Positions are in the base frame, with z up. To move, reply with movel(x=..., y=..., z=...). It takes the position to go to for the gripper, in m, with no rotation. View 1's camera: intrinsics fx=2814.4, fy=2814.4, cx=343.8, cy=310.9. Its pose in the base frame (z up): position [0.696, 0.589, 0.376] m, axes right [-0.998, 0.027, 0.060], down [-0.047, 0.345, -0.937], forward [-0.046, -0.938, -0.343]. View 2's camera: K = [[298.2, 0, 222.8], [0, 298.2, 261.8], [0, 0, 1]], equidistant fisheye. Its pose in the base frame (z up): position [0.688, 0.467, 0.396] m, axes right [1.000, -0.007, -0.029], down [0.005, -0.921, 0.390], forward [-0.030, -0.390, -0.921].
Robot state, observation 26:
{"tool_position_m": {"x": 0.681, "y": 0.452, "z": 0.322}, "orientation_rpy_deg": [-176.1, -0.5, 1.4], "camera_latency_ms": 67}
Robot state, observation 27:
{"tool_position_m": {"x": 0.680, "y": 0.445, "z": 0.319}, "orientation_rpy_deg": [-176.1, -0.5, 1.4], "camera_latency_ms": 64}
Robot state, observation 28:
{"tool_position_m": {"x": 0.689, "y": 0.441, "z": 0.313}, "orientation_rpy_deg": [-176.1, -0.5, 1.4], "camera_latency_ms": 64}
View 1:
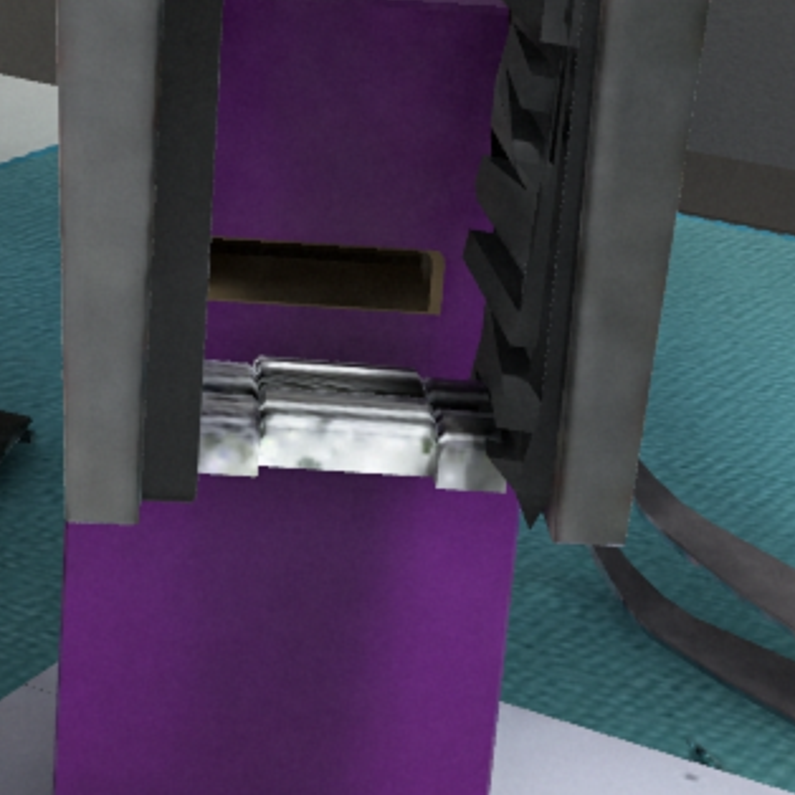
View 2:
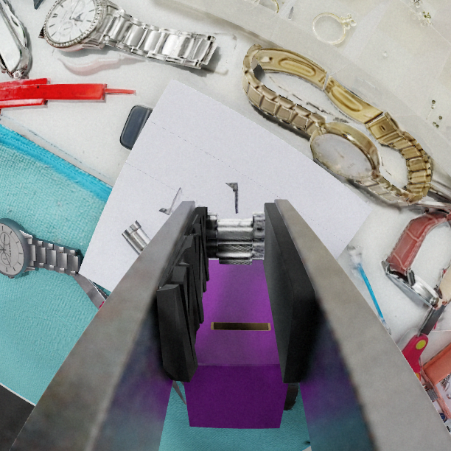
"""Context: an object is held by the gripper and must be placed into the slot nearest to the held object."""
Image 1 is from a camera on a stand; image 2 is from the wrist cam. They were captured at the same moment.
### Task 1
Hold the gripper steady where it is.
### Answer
movel(x=0.689, y=0.441, z=0.313)
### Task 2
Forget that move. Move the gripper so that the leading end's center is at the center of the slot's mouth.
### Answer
movel(x=0.691, y=0.417, z=0.311)
